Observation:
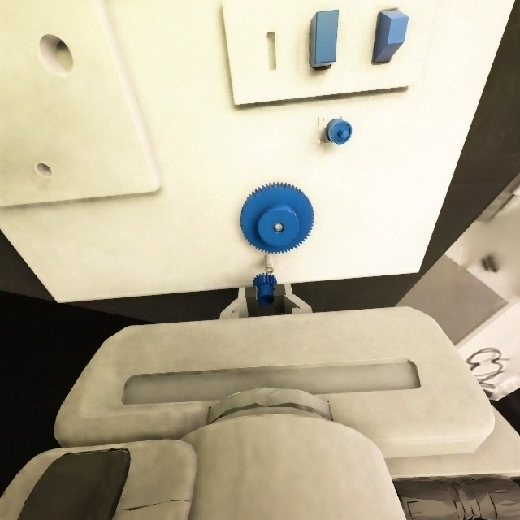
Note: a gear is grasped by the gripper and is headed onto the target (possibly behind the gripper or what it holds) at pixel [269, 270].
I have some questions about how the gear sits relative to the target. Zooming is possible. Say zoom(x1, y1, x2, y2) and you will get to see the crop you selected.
zoom(220, 240, 320, 340)
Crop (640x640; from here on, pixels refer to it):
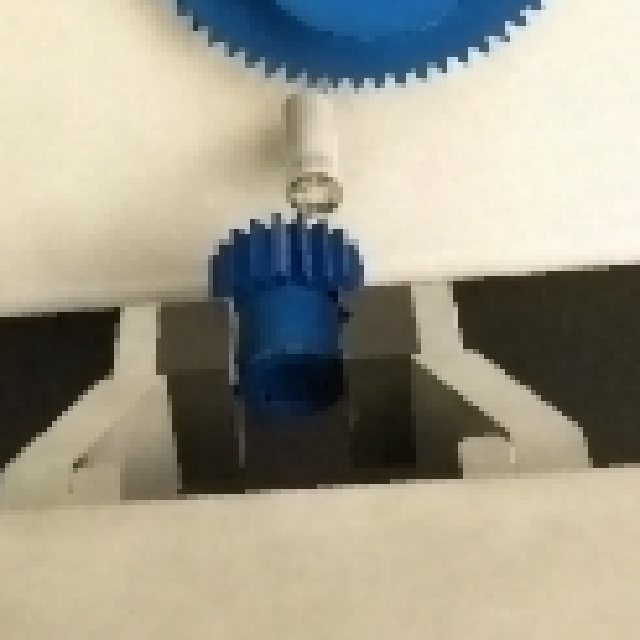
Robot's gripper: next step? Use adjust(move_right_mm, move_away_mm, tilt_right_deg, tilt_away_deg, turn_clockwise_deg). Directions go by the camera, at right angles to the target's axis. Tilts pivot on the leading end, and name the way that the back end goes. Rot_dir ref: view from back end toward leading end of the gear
adjust(4.9, -9.0, 1, -9, 0)
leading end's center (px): (285,266)
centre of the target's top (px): (315,196)
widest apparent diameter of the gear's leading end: 154 px
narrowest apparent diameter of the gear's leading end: 103 px
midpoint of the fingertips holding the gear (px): (289,328)
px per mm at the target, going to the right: 7.2
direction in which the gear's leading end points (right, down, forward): [-0.03, -0.68, 0.73]
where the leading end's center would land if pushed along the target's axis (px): (284,249)
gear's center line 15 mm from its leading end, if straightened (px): (290,338)
